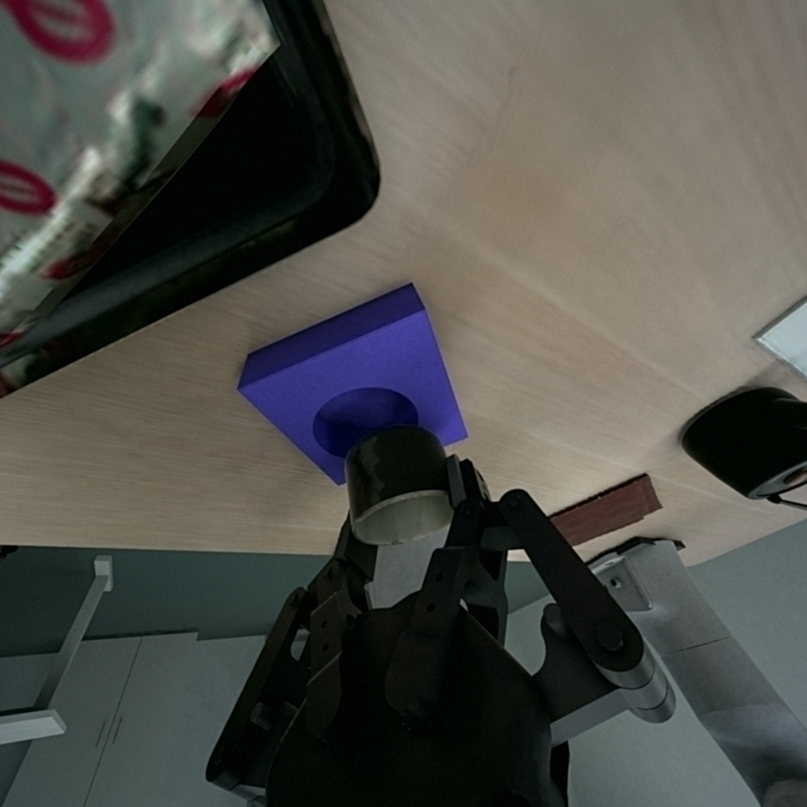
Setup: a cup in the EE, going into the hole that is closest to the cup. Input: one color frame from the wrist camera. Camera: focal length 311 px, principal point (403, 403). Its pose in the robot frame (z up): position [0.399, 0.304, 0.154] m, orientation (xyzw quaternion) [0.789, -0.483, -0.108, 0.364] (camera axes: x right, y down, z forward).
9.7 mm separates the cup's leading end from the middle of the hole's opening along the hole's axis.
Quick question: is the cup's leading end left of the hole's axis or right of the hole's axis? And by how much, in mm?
Right, 12.6 mm
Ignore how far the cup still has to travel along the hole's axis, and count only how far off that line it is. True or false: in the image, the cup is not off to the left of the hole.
True
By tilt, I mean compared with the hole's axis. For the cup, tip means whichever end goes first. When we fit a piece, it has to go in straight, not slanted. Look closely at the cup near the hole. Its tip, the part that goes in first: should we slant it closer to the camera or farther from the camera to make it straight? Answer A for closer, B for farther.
B
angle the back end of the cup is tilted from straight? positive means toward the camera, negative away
-3°
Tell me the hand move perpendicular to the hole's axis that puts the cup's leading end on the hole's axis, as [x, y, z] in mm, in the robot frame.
[4.1, 18.1, 0.0]
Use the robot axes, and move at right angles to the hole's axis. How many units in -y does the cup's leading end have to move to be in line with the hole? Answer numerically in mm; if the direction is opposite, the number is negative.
-18.1
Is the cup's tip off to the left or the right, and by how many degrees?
The left, 2°
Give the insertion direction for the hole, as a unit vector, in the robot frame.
[0.00, 0.00, -1.00]
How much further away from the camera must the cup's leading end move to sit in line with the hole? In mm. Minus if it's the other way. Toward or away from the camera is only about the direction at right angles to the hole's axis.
-13.6
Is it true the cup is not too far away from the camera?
No
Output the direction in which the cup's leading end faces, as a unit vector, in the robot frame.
[0.03, 0.06, -1.00]
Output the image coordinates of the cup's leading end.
(392, 450)
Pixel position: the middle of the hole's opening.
(367, 427)
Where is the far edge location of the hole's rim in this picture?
(373, 458)
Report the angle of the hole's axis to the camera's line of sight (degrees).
48°
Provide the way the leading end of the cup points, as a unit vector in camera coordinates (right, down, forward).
[-0.21, -0.71, 0.67]
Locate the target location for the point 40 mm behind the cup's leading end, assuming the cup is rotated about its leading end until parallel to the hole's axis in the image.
(405, 513)
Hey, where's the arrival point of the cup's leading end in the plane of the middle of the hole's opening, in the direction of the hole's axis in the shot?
(390, 438)
